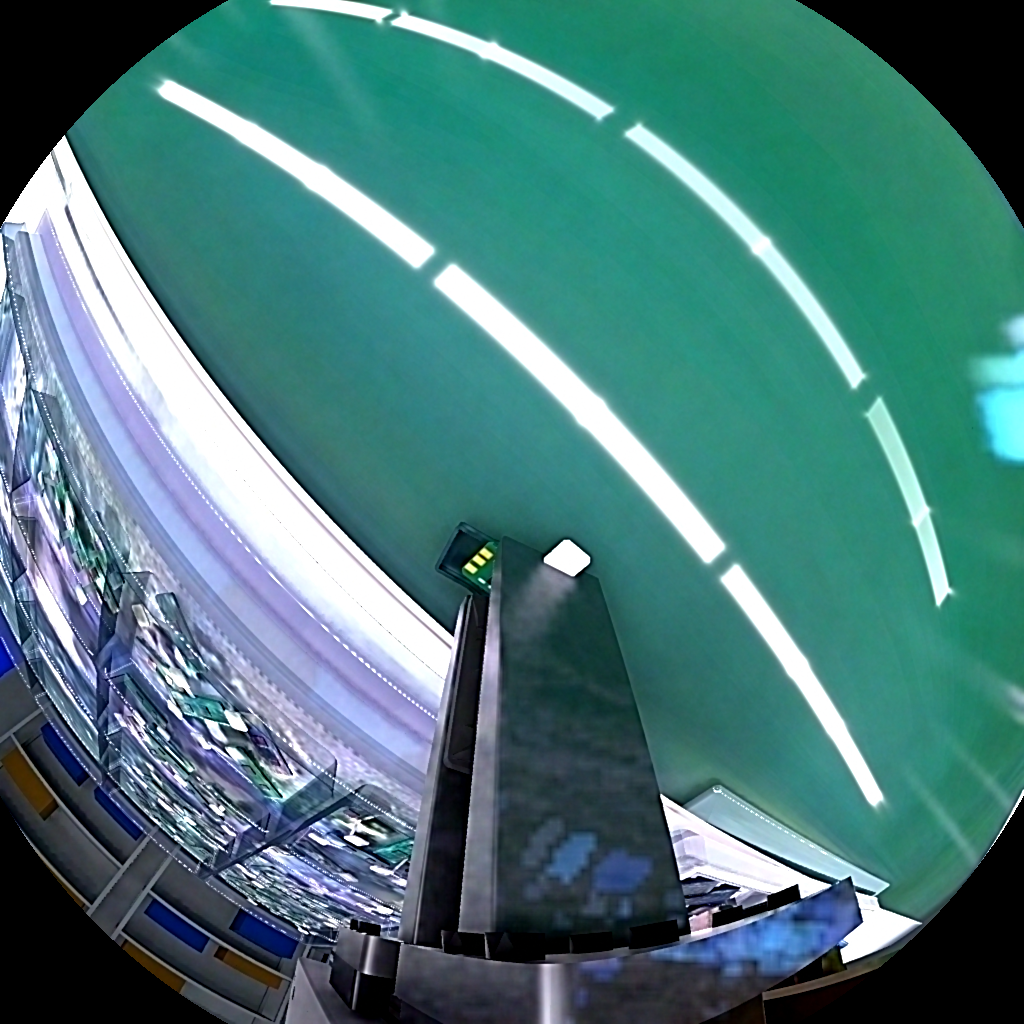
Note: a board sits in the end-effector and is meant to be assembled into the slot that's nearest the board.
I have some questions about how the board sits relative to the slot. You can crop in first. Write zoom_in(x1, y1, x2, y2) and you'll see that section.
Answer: zoom_in(360, 410, 620, 670)
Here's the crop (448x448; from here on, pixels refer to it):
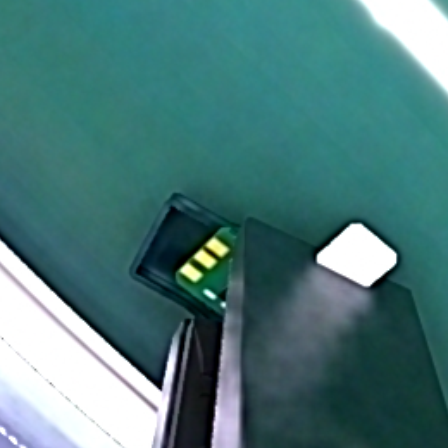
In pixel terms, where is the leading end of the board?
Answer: (280, 311)
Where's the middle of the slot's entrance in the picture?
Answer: (238, 287)
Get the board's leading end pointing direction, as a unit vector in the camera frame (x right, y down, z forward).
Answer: [0.09, -0.45, 0.89]
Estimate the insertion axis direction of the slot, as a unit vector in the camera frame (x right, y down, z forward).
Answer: [0.07, -0.22, 0.97]
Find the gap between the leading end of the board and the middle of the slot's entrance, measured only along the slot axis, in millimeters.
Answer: 13.8 mm
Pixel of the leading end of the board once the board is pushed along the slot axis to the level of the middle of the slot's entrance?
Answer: (284, 274)
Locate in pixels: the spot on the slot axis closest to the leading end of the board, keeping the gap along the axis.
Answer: (228, 324)
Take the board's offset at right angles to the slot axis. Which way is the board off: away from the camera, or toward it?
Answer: toward
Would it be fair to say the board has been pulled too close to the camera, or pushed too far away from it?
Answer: pulled
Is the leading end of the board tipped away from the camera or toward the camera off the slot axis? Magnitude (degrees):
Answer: Toward, 13.9 deg
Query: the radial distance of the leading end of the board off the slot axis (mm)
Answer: 7.5 mm
